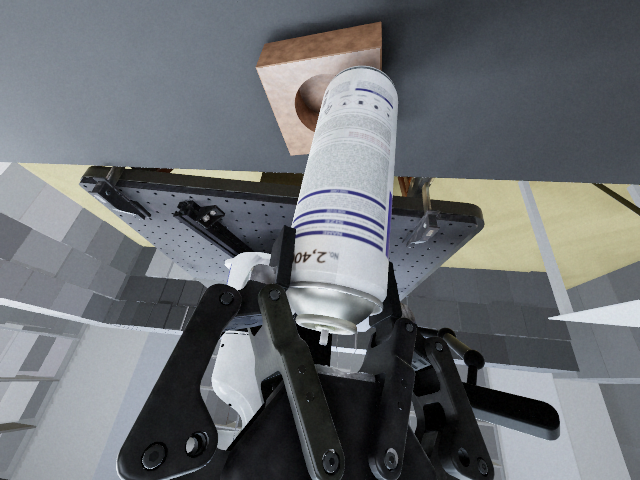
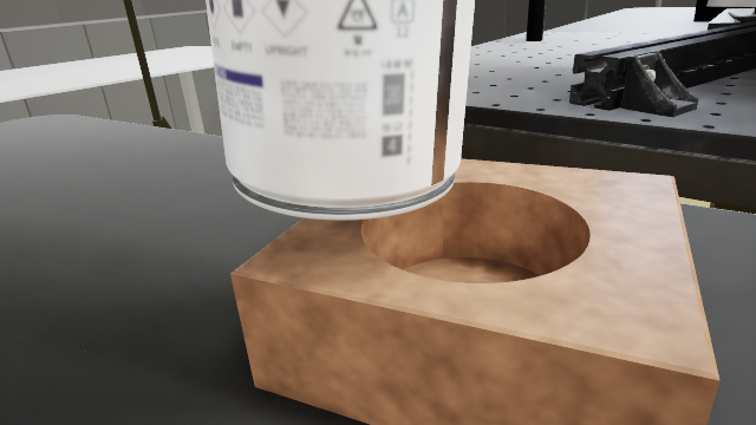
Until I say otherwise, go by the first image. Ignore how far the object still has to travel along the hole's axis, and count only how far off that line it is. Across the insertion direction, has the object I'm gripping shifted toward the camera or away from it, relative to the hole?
It has shifted toward the camera.
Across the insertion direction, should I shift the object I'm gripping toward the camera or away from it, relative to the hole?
I should shift it away from the camera.
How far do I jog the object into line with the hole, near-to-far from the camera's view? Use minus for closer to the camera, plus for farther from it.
+19 mm
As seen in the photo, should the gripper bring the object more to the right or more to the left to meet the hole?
It should bring it more to the left.
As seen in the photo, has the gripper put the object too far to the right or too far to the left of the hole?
It has put it too far to the right.
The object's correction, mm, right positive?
-28 mm
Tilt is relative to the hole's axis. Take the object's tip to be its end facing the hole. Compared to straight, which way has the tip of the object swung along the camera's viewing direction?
Toward the camera
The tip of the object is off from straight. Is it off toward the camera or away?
toward
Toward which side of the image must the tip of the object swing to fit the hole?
Left
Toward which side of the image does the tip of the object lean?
Right
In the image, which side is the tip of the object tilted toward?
Right
